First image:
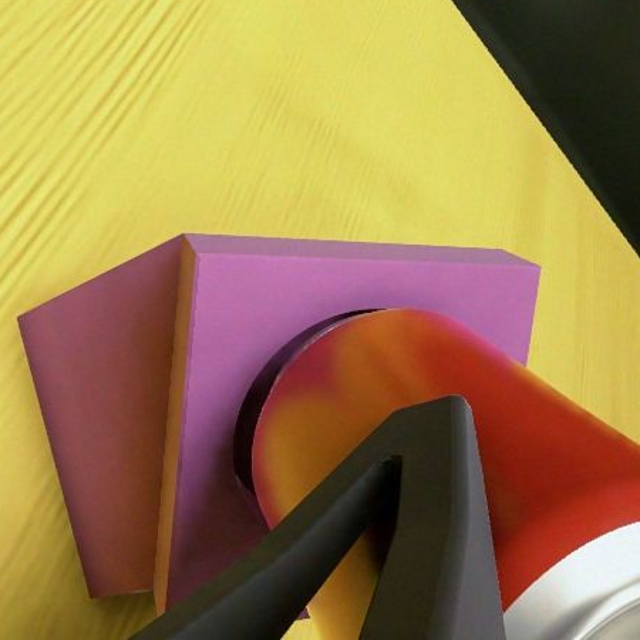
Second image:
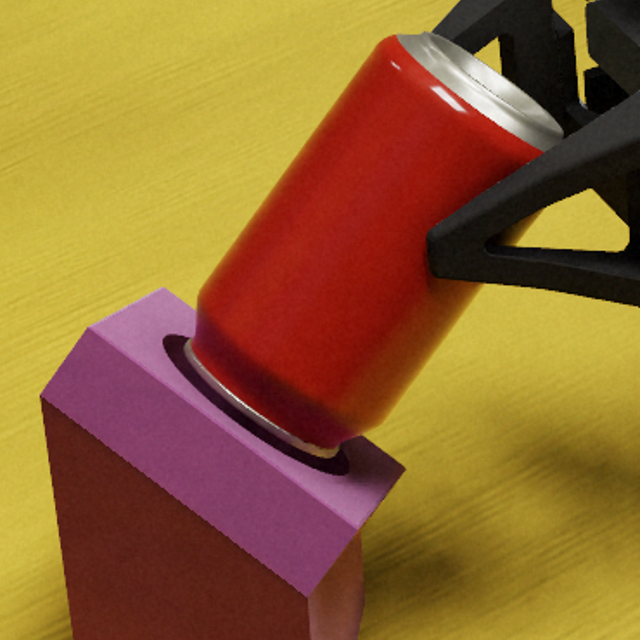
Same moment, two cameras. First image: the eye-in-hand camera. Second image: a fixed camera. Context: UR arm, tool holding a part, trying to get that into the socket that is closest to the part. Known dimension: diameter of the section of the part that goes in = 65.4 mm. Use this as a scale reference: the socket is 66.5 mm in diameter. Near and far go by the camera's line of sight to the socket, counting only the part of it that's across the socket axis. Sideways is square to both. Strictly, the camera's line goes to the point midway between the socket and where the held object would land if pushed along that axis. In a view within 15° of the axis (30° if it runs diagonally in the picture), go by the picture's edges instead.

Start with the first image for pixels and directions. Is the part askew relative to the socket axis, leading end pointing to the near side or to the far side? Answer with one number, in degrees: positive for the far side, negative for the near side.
0

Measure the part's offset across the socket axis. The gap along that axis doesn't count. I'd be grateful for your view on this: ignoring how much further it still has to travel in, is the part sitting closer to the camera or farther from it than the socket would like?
closer

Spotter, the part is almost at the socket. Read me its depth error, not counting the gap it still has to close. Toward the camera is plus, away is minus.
+5.0 mm
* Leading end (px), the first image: [367, 411]
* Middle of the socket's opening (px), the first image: [362, 430]
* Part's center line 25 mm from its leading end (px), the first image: [402, 453]
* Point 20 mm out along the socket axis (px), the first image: [389, 464]
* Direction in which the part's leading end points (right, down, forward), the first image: [-0.44, -0.19, 0.88]
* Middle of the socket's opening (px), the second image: [256, 404]
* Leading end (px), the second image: [258, 401]
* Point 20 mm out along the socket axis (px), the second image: [296, 349]
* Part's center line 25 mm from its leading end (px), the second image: [308, 333]
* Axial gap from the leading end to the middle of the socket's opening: 2.3 mm
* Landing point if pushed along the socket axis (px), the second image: [253, 408]
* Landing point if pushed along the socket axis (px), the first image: [364, 407]
